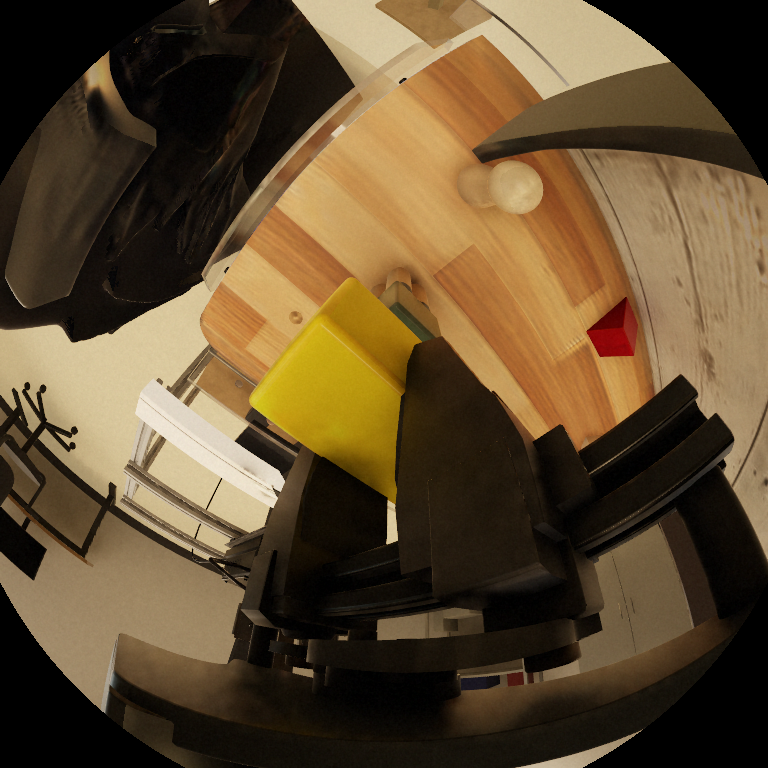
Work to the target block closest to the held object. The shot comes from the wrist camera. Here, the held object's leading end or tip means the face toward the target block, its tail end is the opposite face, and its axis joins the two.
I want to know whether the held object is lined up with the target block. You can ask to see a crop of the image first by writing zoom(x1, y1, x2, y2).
zoom(280, 190, 640, 550)
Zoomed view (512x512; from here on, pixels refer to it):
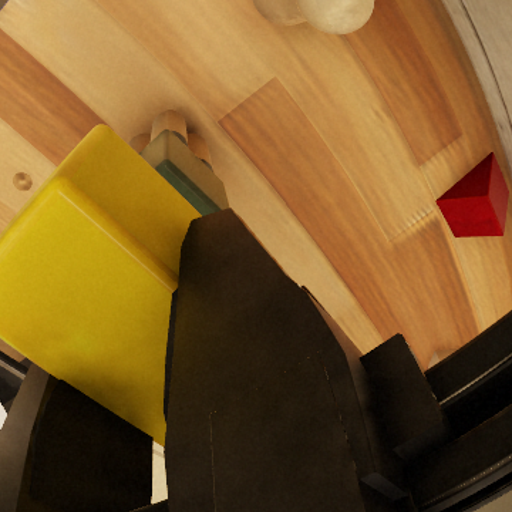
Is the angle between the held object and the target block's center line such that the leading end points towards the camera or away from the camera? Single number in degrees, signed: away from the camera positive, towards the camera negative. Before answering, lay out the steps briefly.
Leading end at (165, 270)
20 mm back along its center line: (158, 336)
If it were straight, that would be at (164, 341)
The difference has a component of 4.5 px towards the camera
At about 4.1 px/mm, that's 4.5 / 4.1 = 1.1 mm
Its tail end leans asin(1.1 / 20) = 3° that way, so its leading end points away from the camera
So: 3
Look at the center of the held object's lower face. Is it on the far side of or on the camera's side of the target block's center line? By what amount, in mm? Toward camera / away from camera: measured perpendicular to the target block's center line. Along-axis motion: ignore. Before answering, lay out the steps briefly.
Leading end at (165, 270), target block at (165, 226)
Gap along the axis ≈ 32.4 mm
Pushed straight on, it lands at (166, 198)
Its miss has a component of 27.6 px towards the camera
Scale that way ≈ 3.17 px/mm
Offset = 27.6 / 3.17 = 8.7 mm
So: 8.7 mm to the camera's side
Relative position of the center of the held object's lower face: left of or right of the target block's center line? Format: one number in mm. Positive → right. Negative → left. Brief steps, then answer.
Leading end at (165, 270), target block at (165, 226)
Gap along the axis ≈ 32.4 mm
Pushed straight on, it lands at (166, 198)
Its miss has a component of 1.0 px right
Scale that way ≈ 3.64 px/mm
Offset = 1.0 / 3.64 = 0.3 mm
So: 0.3
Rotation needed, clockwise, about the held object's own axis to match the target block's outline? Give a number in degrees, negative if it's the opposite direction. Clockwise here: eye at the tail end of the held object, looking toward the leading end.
0
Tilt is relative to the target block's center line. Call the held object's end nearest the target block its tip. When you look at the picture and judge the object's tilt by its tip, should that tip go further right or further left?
The tip should go further left.
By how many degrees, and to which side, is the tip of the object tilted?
3° to the right
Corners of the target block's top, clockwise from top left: (93, 226), (166, 158), (237, 226), (163, 283)
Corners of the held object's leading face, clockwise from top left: (103, 118), (303, 318), (207, 376), (12, 218)
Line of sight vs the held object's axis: 34°
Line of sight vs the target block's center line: 31°
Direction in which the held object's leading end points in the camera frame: [0.10, -0.56, 0.82]
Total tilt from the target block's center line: 4°
